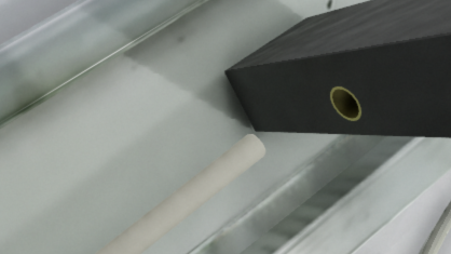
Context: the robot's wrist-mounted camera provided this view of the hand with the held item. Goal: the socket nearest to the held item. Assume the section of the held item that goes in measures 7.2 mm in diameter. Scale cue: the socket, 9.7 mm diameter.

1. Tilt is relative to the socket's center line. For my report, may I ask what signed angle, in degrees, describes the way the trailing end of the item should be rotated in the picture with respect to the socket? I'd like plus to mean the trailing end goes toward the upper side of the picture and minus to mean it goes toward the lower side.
+2°
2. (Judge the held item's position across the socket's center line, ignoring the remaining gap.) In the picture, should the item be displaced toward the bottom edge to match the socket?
Yes
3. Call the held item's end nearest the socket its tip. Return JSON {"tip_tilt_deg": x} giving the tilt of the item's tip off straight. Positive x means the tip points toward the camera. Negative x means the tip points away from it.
{"tip_tilt_deg": 5}
